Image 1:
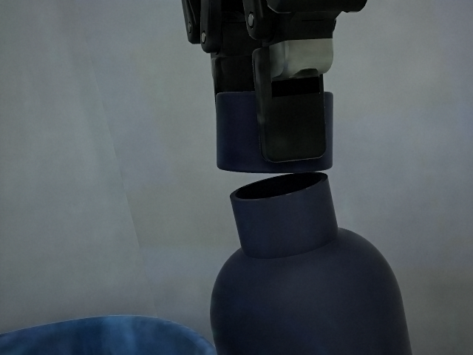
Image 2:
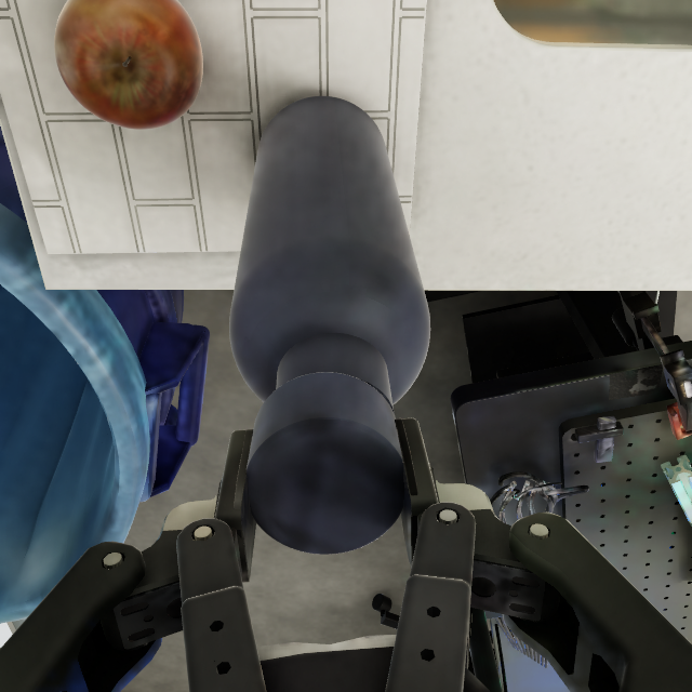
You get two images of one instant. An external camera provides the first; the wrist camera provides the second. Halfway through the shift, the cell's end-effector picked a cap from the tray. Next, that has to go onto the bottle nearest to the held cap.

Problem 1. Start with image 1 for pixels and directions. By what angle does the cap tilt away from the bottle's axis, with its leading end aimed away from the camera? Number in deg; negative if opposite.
-5
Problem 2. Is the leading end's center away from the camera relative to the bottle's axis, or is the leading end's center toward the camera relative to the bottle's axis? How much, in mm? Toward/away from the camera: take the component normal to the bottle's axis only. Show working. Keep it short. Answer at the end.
Image 1: leading end at [274, 167], bottle at [278, 185]
Image 2: leading end at [325, 435], bottle at [334, 422]
Let g be the gap along the axis, d the offset away from image 1's camera, and s the offset to the right in image 1
s ≈ -0.1 mm
In image 1 it looks 6.7 mm out along the axis: 0.98 g + 0.21 d = 6.7
In image 2 it looks -2.8 mm across the axis (right is positive): -0.94 d + 0.33 s = -2.8
Solving: g = 6.2 mm, d = 2.9 mm
Answer: away, 2.9 mm
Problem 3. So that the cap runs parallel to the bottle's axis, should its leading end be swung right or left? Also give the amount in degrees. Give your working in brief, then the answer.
Leading end at [274, 167]
10 mm back along its center line: [274, 140]
If it were straight, that would be at [268, 141]
The difference has a component of 5.7 px right
At about 2.75 px/mm, that's 5.7 / 2.75 = 2.1 mm
Its tail end leans asin(2.1 / 10) = 12° that way, so its leading end points left
Answer: right, 12°
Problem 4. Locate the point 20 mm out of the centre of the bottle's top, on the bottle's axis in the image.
[266, 132]
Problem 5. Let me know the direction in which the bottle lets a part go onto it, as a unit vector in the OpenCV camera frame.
[0.22, 0.96, 0.18]
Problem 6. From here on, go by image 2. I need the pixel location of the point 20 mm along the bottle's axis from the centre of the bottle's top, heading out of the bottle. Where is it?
[336, 472]
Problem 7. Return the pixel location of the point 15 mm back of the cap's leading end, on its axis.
[326, 464]
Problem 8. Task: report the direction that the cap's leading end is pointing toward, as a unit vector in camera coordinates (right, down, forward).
[-0.03, -0.40, 0.91]
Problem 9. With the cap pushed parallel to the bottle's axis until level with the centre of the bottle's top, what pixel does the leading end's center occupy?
[325, 420]
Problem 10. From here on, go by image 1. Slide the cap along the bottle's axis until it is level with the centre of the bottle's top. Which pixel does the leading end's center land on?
[277, 184]
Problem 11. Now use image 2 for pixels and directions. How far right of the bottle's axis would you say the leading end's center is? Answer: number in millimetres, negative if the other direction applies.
-2.8
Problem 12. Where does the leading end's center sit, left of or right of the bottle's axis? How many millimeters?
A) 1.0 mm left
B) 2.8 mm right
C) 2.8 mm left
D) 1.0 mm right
C
